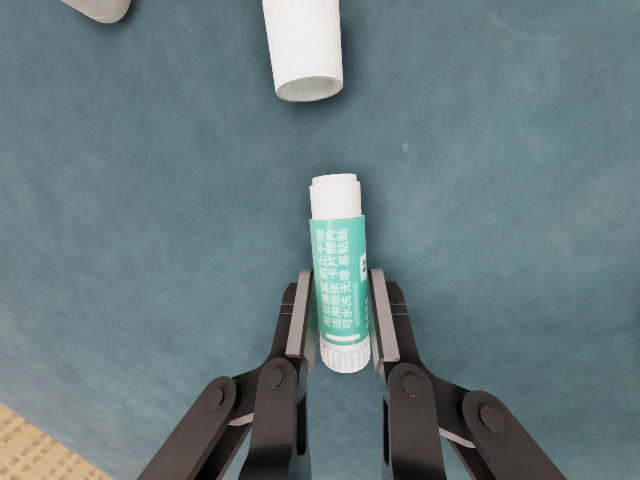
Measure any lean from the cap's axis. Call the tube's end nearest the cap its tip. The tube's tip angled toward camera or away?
away

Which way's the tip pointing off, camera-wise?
Away from the camera.

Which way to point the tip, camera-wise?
Toward the camera.

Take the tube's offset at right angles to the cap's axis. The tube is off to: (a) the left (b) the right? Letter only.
b

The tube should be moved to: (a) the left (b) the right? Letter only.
a

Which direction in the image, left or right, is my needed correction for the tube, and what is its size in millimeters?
Left, 6.6 mm
